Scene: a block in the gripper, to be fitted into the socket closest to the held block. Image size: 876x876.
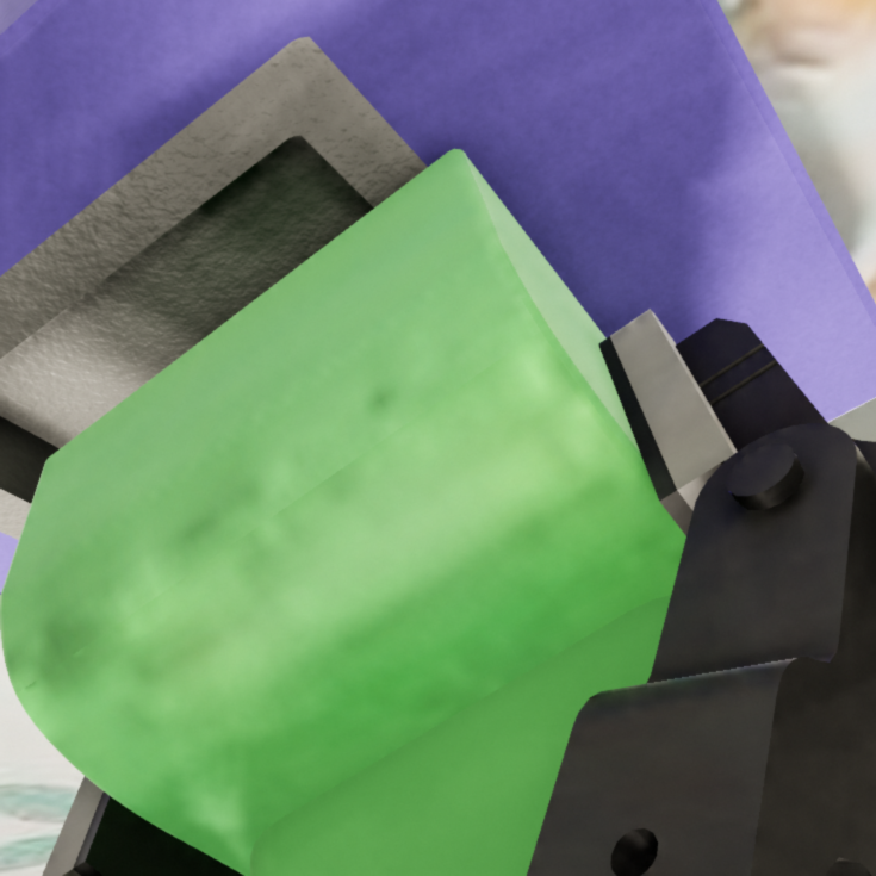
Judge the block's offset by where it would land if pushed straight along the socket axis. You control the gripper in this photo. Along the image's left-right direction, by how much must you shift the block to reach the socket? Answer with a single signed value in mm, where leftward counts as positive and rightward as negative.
+15.8 mm
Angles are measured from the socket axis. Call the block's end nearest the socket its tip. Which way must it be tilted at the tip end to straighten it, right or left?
left
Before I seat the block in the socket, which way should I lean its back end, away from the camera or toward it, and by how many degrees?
Away from the camera, by 13.7 degrees.
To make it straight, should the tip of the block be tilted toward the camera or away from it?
The tip should be tilted 13.7° toward the camera.
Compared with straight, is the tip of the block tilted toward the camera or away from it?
The tip is tilted 13.7° away from the camera.
